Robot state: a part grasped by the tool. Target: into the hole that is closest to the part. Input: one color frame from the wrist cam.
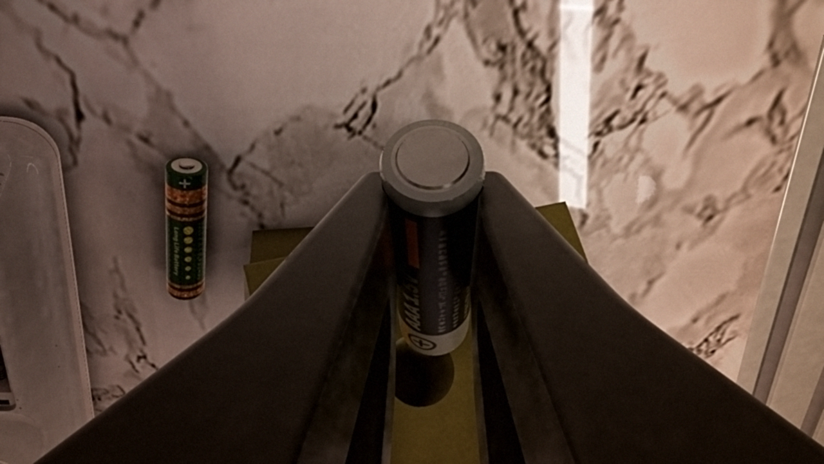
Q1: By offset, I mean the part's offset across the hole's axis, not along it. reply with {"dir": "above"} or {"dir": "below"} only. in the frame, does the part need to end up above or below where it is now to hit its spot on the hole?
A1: {"dir": "below"}
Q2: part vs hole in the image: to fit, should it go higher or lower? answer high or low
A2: low
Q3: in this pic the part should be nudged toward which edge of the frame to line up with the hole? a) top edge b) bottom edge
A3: b
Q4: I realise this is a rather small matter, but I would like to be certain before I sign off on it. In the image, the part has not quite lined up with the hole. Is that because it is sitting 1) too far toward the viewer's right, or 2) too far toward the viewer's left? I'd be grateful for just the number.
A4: 2
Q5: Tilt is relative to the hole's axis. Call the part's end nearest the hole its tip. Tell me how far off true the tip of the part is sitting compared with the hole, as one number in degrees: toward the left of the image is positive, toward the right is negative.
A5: -15°
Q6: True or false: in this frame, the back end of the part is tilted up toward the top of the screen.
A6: True
